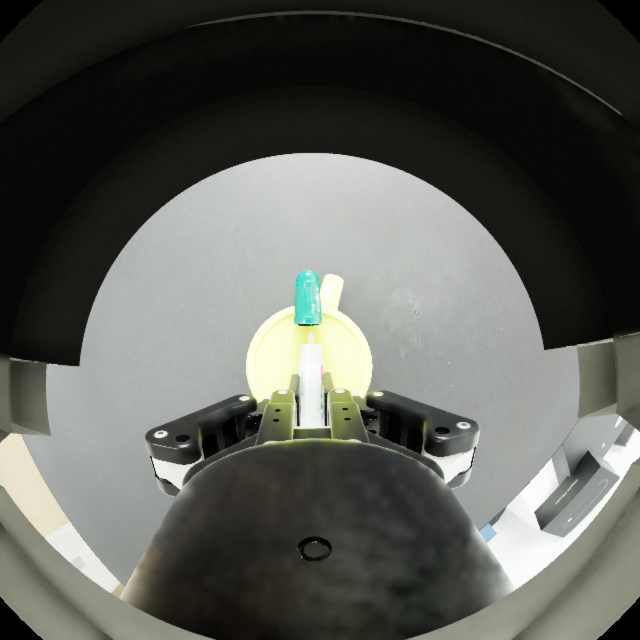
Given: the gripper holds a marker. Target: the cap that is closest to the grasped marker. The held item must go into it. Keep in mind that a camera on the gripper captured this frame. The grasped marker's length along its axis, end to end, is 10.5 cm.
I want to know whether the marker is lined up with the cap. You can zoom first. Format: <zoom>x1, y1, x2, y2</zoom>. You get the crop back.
<zoom>240, 290, 370, 420</zoom>
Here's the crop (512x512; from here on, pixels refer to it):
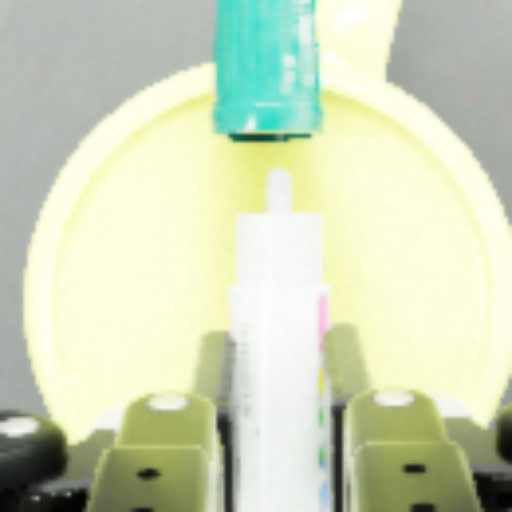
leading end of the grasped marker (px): (278, 168)
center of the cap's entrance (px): (267, 136)
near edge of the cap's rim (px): (267, 131)
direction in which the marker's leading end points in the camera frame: [-0.02, -0.99, 0.11]
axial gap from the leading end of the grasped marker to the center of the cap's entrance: 4.9 mm
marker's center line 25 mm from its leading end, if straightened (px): (281, 324)
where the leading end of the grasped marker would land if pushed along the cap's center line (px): (278, 137)
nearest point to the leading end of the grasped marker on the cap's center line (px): (268, 167)
